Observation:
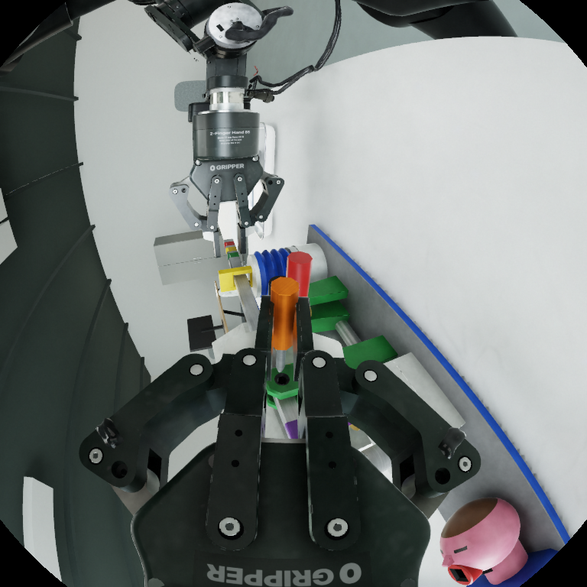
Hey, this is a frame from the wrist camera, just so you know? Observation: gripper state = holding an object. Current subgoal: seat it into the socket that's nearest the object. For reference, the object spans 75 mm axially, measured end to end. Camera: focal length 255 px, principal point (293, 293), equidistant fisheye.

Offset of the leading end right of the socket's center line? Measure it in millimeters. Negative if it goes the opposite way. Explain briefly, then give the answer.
Leading end at (280, 370), socket at (282, 379)
Gap along the axis ≈ 7.4 mm
Pushed straight in, it lands at (279, 376)
Its miss has a component of 2.6 px left
Scale that way ≈ 1.43 px/mm
Offset = 2.6 / 1.43 = 1.8 mm
So: -1.8
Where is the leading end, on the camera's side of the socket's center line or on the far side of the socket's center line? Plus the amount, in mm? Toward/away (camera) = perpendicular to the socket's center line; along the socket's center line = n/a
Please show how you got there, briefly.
Leading end at (280, 370), socket at (282, 379)
Gap along the axis ≈ 7.4 mm
Pushed straight in, it lands at (279, 376)
Its miss has a component of 2.6 px away from the camera
Scale that way ≈ 1.19 px/mm
Offset = 2.6 / 1.19 = 2.2 mm
So: far side, 2.2 mm
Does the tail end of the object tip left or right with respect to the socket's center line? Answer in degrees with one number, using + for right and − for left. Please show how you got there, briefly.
Leading end at (280, 370)
50 mm back along its center line: (282, 321)
If it were straight, that would be at (283, 318)
The difference has a component of 0.6 px left
At about 1.88 px/mm, that's 0.6 / 1.88 = 0.3 mm
Its tail end leans asin(0.3 / 50) = 0° that way
So: 0
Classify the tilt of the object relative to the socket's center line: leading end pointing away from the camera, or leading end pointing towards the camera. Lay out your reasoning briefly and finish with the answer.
Leading end at (280, 370)
50 mm back along its center line: (282, 321)
If it were straight, that would be at (283, 318)
The difference has a component of 3.4 px towards the camera
At about 1.32 px/mm, that's 3.4 / 1.32 = 2.6 mm
Its tail end leans asin(2.6 / 50) = 3° that way, so its leading end points away from the camera
So: away
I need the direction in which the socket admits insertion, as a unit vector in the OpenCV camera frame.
[-0.08, 0.78, 0.62]
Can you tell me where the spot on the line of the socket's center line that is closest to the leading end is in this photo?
(282, 373)
